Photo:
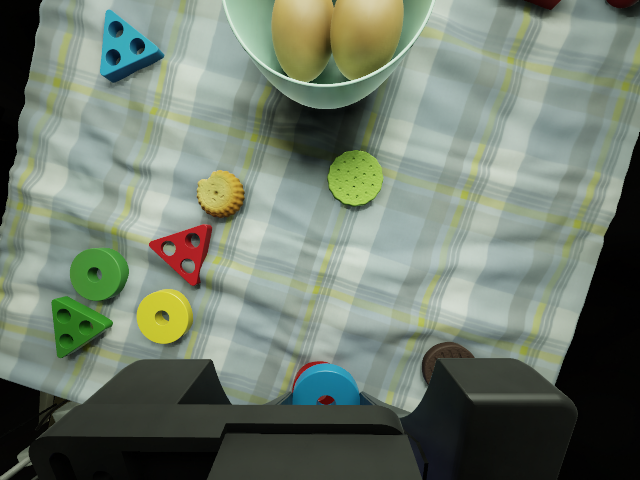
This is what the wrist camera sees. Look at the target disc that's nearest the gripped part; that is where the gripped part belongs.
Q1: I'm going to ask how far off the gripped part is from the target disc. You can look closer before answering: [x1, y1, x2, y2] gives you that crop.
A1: [250, 290, 430, 470]
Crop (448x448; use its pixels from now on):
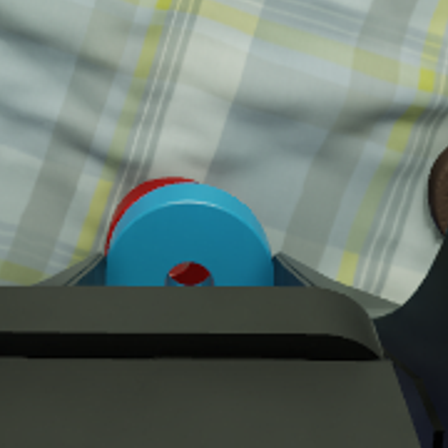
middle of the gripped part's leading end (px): x=189, y=262
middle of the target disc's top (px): x=171, y=256
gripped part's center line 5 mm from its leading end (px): x=189, y=277
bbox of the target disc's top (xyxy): [104, 190, 239, 321]
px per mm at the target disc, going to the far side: 2.9
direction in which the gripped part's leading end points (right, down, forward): [0.02, -0.03, 1.00]
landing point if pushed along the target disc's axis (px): x=190, y=191
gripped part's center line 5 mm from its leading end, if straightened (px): x=189, y=277
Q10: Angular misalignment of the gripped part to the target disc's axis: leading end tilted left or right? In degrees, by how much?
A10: 1 degree left
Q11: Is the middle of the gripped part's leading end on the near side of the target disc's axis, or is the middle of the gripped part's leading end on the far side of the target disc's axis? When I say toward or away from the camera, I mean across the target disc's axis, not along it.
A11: near side
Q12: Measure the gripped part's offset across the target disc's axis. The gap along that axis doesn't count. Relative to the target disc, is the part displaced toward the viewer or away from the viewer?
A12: Toward the viewer
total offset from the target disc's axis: 23.0 mm
